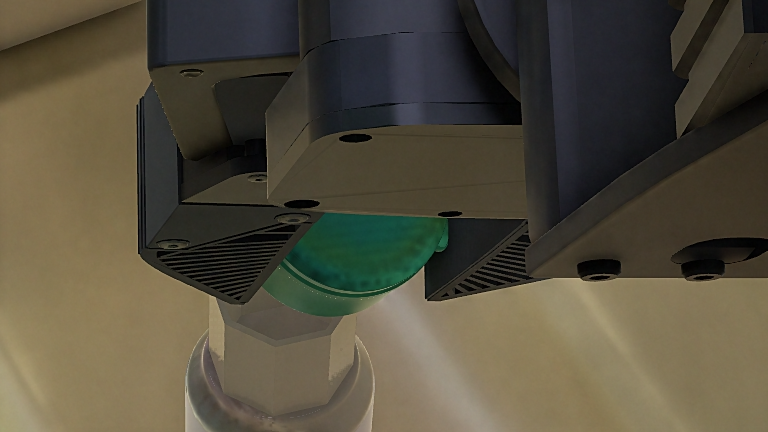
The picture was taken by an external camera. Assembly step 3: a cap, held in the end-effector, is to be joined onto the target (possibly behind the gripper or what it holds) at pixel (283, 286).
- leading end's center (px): (325, 229)
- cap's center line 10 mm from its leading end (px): (336, 217)
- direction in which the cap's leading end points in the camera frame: [-0.23, 0.23, 0.95]
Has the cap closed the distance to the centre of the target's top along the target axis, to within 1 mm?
no
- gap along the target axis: 15.4 mm
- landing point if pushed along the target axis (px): (322, 279)
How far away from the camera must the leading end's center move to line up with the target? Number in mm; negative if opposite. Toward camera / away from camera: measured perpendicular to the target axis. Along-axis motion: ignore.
-2.1
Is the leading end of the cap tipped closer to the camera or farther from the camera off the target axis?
farther
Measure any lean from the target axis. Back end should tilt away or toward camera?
away
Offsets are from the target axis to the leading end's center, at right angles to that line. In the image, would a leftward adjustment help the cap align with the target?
Yes
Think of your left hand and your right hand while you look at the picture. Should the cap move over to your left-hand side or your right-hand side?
It should move over to the left-hand side.
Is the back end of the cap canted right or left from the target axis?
right
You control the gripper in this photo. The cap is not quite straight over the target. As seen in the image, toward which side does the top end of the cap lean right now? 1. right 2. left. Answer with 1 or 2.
1
